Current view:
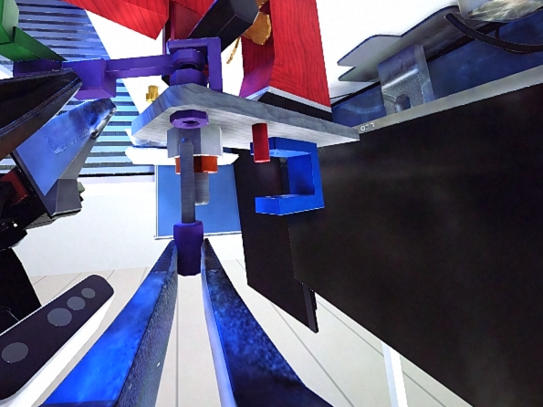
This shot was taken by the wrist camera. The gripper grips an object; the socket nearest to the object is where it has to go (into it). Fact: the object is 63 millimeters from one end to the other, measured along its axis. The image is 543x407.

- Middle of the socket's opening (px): (189, 123)
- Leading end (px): (185, 138)
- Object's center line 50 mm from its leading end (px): (189, 241)
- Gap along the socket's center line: 6.6 mm
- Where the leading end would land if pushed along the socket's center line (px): (185, 126)

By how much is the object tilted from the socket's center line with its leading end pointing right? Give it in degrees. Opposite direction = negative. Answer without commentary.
-0.5

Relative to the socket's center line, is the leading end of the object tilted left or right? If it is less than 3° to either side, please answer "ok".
ok

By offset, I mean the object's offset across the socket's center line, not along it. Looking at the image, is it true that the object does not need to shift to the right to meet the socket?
No

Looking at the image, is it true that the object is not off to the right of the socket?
Yes

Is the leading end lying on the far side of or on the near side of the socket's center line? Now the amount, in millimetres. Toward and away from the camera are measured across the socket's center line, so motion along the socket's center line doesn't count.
Far side, 4.5 mm

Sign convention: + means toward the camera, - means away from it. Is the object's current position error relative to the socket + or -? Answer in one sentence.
The error is -.
